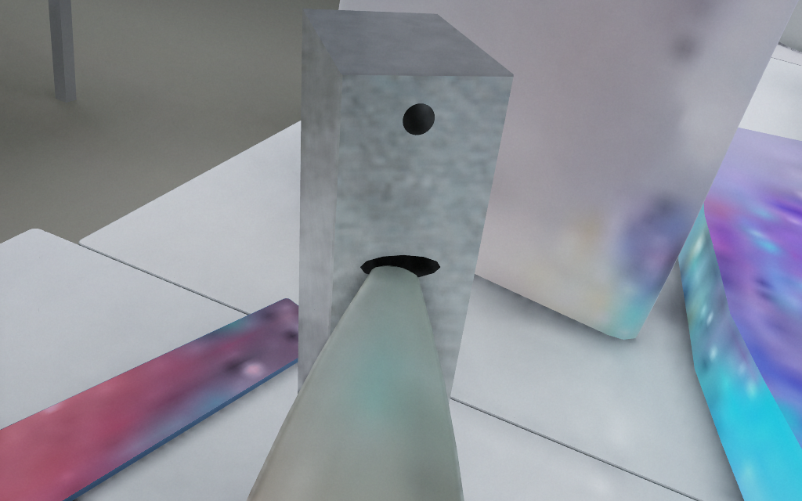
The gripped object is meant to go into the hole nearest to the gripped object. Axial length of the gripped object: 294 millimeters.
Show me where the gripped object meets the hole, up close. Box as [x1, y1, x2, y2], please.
[190, 71, 620, 501]
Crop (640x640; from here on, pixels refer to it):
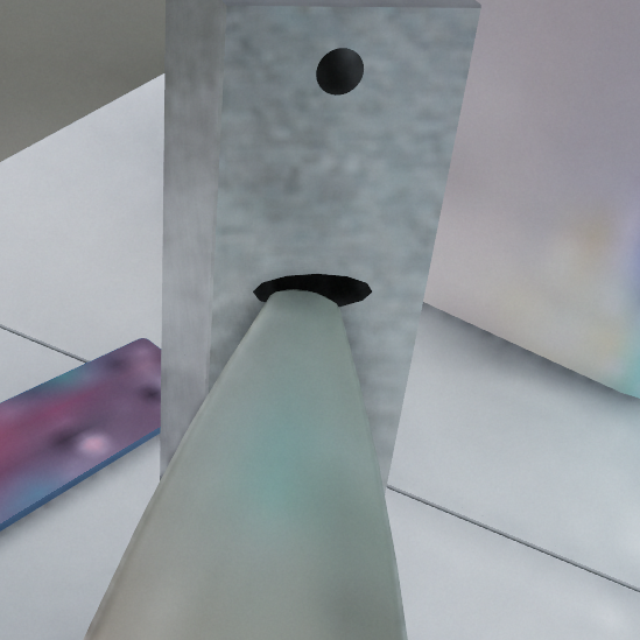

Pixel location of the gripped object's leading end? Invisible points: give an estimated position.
[306, 296]

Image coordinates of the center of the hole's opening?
[313, 291]

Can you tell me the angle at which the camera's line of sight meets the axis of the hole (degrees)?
38.8°

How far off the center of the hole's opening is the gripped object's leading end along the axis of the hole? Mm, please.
3.6 mm

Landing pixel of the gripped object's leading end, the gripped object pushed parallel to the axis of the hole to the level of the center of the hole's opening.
[297, 276]

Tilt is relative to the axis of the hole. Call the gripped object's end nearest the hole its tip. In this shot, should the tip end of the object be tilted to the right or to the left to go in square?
It should be tilted to the left.

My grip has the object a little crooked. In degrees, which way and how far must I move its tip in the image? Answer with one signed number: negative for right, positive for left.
17.3°

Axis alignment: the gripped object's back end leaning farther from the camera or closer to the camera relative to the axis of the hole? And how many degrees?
closer, 10.4°

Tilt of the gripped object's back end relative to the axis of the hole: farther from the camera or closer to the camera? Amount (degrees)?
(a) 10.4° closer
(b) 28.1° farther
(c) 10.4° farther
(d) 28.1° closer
a

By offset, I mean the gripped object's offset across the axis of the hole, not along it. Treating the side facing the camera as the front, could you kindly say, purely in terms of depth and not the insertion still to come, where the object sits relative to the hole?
In front of it

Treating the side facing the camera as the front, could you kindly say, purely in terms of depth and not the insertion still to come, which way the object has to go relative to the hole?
Toward the back

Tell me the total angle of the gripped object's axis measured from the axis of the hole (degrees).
20.1°
